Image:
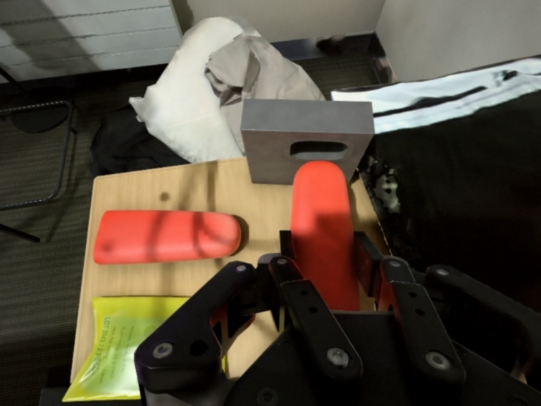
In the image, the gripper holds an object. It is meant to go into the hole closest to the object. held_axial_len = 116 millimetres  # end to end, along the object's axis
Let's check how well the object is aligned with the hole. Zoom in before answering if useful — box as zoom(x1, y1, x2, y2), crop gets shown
zoom(150, 110, 390, 350)
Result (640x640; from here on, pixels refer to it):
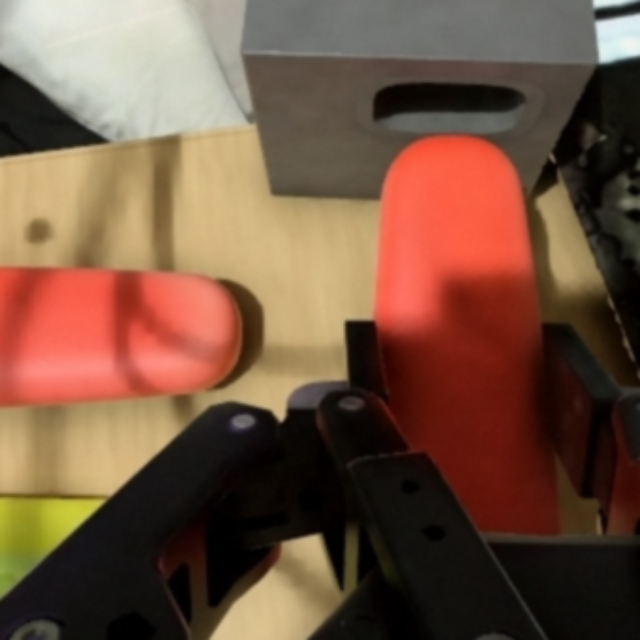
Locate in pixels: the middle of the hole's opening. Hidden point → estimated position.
(447, 109)
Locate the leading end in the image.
(448, 142)
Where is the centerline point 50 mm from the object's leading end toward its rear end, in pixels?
(454, 339)
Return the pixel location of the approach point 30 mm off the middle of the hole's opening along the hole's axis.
(448, 215)
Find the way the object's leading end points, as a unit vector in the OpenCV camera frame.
[0.01, -0.97, 0.25]
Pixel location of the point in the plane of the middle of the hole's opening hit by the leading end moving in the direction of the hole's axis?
(448, 113)
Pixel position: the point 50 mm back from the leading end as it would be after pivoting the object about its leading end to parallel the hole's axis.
(450, 332)
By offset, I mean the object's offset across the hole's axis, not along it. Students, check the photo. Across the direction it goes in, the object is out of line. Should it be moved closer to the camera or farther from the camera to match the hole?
Closer
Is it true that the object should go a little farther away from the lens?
No
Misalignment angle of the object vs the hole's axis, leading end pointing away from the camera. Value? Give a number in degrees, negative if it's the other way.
-8
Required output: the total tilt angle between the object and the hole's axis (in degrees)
9°
